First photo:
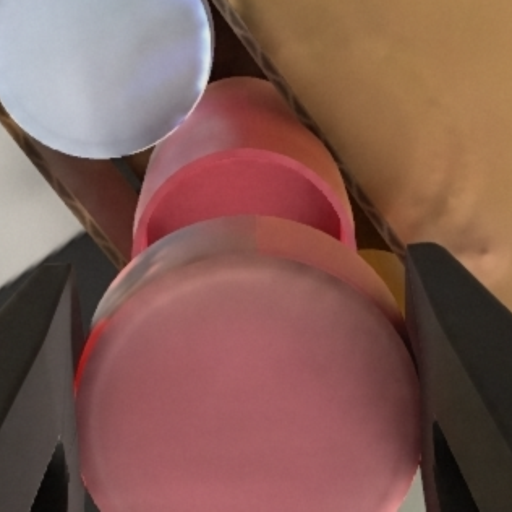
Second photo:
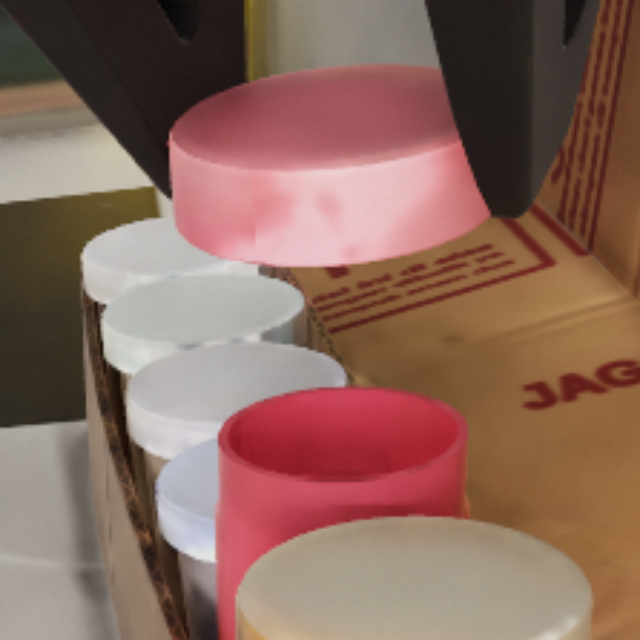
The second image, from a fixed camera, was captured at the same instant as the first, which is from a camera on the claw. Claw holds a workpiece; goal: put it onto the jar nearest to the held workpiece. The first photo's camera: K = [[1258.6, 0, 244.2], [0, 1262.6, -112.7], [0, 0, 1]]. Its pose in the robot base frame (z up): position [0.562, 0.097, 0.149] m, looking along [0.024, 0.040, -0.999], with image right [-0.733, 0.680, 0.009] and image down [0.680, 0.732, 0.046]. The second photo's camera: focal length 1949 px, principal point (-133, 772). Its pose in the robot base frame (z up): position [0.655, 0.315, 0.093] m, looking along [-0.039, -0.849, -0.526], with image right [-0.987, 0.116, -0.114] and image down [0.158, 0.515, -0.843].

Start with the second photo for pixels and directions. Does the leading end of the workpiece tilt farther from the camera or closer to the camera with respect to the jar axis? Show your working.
Leading end at (335, 206)
10 mm back along its center line: (333, 100)
If it were straight, that would be at (336, 98)
The difference has a component of 1.5 px closer to the camera
At about 2.78 px/mm, that's 1.5 / 2.78 = 0.5 mm
Its back end leans asin(0.5 / 10) = 3° that way, so its leading end points farther from the camera
So: Farther
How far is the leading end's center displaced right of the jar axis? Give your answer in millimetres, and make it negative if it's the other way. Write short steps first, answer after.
Leading end at (335, 206), jar at (341, 432)
Gap along the axis ≈ 23.9 mm
Pushed straight on, it lands at (332, 440)
Its miss has a component of 8.8 px left
Scale that way ≈ 10.09 px/mm
Offset = 8.8 / 10.09 = 0.9 mm
So: -0.9
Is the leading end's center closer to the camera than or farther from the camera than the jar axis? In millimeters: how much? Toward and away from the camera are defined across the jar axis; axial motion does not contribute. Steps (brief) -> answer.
The second photo: leading end at (335, 206), jar at (341, 432)
The first photo: leading end at (248, 373), jar at (244, 260)
Let g be the gap along the axis, d the offset away from the second photo's camera, and s the offset to the right in the second photo
s ≈ -0.9 mm
In the second photo it looks 21.1 mm out along the axis: 0.92 g + 0.39 d = 21.1
In the first photo it looks 10.0 mm out along the axis: 0.33 g - 0.87 d - 0.37 s = 10.0
Solving: g = 23.8 mm, d = -2.1 mm
So: Closer, 2.1 mm
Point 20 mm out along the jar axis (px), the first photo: (246, 332)
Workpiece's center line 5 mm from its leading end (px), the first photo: (248, 401)
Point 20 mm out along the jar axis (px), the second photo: (344, 239)
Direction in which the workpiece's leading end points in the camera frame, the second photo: [0.15, 0.81, 0.56]
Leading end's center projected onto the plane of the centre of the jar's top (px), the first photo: (245, 280)
